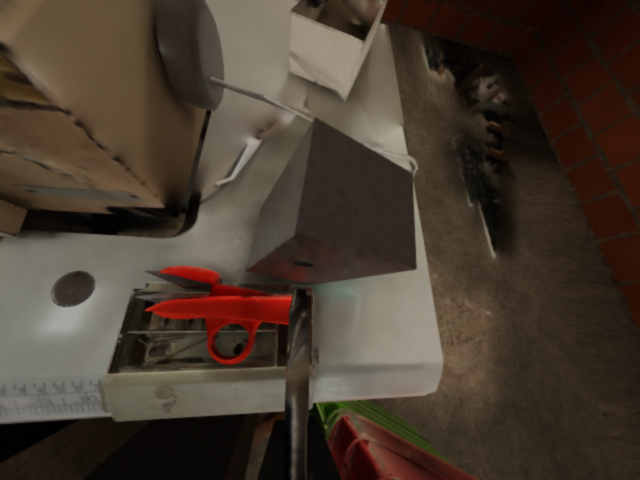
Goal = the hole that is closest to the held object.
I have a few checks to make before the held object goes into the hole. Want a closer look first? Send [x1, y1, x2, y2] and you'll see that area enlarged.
[210, 230, 380, 400]
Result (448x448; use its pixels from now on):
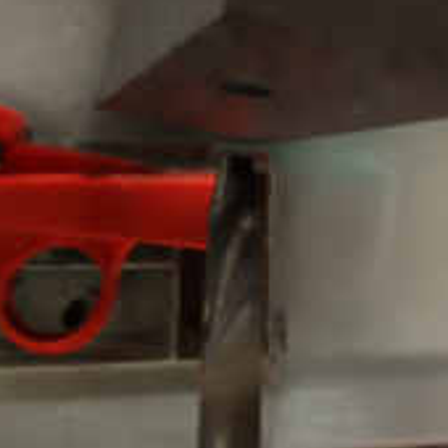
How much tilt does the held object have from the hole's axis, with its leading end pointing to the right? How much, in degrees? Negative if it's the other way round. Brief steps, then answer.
Leading end at (237, 157)
30 mm back along its center line: (232, 338)
If it were straight, that would be at (210, 337)
The difference has a component of 22.0 px to the right
At about 5.92 px/mm, that's 22.0 / 5.92 = 3.7 mm
Its rear end leans asin(3.7 / 30) = 7° that way, so its leading end points to the left
Final answer: -7
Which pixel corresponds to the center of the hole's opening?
(245, 90)
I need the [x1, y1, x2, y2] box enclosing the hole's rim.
[218, 82, 273, 97]
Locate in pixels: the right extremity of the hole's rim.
(273, 94)
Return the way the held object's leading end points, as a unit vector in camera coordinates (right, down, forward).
[-0.01, -0.94, 0.34]
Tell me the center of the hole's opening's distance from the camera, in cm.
10.8 cm
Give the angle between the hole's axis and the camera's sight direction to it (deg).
77°
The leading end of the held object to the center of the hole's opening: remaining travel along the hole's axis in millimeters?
13.2 mm
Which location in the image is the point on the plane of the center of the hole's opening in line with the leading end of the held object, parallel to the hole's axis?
(247, 88)
